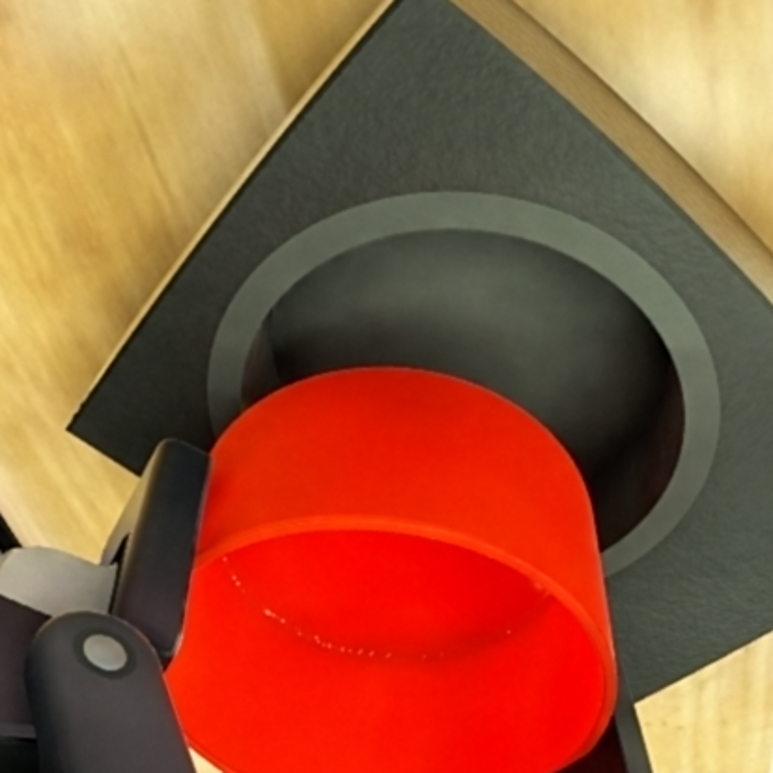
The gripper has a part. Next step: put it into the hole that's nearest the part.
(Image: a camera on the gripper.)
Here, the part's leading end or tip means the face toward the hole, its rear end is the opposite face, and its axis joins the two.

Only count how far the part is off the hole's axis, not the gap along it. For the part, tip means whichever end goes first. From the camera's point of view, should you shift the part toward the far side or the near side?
The near side

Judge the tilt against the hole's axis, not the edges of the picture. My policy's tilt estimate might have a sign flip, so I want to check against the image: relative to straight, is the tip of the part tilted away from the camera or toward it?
The tip is tilted away from the camera.

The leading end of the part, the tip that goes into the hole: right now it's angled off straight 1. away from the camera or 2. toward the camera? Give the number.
1

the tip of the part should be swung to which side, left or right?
right

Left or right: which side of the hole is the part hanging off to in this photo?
left

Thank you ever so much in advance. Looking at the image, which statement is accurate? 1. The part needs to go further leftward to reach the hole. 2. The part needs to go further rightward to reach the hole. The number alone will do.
2

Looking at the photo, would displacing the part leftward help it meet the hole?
No
